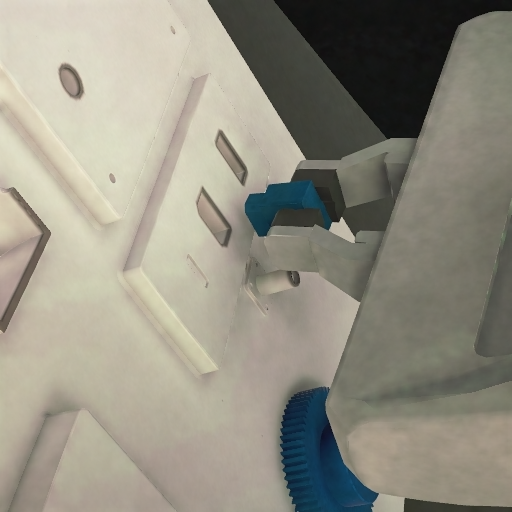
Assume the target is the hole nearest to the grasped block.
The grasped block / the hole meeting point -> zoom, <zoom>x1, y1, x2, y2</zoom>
<zoom>180, 170, 300, 290</zoom>
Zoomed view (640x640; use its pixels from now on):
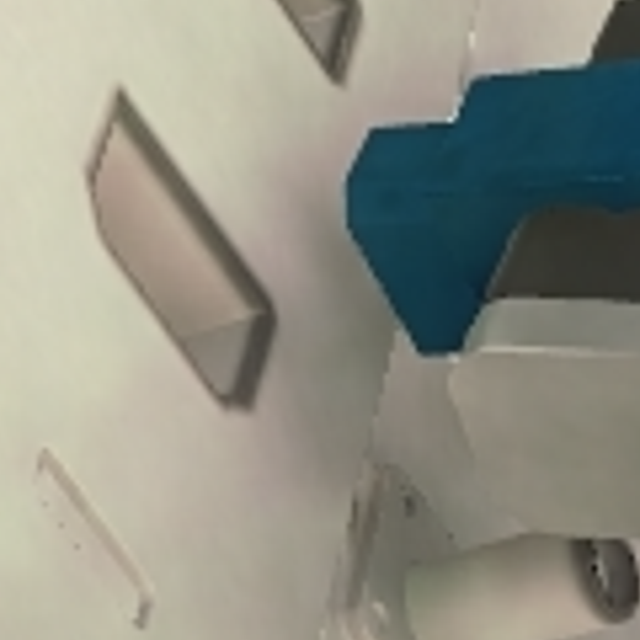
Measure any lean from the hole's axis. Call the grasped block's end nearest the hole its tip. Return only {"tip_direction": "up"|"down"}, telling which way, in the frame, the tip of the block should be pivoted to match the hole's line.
{"tip_direction": "down"}
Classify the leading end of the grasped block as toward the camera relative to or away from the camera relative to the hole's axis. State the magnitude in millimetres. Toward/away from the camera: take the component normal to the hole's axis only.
Away, 11.0 mm
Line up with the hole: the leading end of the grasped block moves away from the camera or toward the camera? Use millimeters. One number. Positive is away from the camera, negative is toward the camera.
-11.0
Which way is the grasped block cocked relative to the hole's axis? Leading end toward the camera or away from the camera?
Away
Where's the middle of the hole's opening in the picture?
(180, 261)
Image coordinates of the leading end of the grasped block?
(400, 252)
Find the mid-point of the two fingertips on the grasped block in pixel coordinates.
(540, 233)
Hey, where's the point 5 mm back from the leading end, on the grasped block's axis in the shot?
(462, 247)
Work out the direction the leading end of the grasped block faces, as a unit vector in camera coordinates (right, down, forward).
[-0.86, 0.06, 0.51]
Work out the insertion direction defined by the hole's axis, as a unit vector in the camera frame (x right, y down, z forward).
[-0.86, 0.27, 0.44]
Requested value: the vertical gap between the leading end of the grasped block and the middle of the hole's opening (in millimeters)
10.9 mm
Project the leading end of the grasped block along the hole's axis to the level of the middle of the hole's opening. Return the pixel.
(267, 296)
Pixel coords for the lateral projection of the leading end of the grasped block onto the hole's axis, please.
(315, 216)
